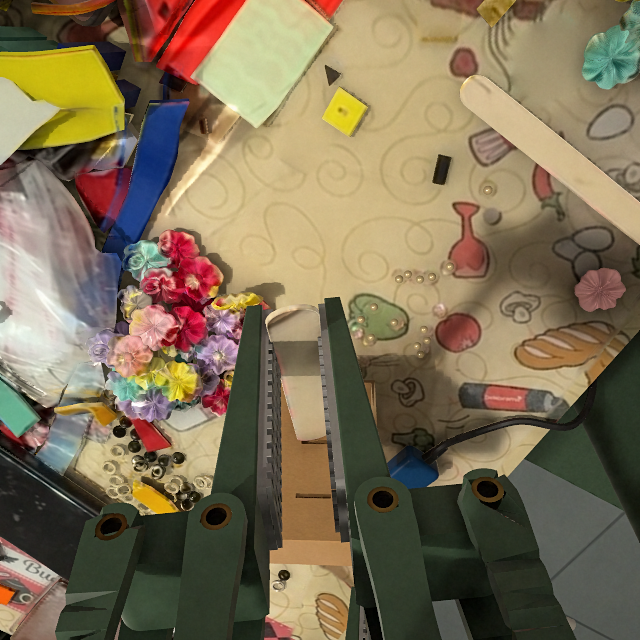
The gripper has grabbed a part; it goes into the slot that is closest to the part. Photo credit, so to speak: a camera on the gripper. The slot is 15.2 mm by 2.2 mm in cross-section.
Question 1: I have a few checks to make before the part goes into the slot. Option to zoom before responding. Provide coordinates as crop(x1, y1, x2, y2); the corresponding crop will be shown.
crop(250, 350, 390, 490)
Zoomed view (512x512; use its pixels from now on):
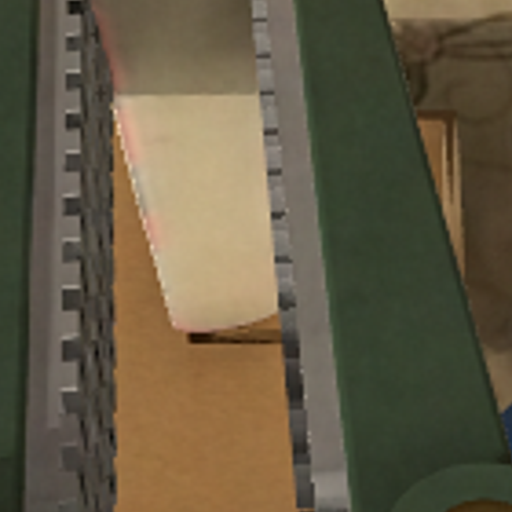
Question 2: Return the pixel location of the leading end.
(232, 322)
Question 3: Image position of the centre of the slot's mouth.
(247, 336)
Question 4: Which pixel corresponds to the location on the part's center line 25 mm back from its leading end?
(223, 270)
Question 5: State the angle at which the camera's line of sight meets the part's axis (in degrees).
14
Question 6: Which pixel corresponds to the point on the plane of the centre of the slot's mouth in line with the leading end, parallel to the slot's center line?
(232, 322)
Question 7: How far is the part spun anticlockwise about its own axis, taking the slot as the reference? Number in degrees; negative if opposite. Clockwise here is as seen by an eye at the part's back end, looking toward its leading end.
15
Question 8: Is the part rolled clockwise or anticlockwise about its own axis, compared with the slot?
Anticlockwise
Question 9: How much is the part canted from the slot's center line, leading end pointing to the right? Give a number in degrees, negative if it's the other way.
0
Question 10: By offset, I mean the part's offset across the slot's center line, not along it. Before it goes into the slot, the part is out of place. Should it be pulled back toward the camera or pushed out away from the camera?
Pulled back
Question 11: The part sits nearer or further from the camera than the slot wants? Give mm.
Further, 2.4 mm.
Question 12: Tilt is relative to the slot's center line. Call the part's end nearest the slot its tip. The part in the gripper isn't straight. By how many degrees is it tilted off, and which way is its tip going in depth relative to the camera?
19°, tip away from the camera
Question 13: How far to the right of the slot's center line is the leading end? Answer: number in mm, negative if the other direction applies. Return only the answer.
-1.6
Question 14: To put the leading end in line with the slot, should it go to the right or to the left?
Right
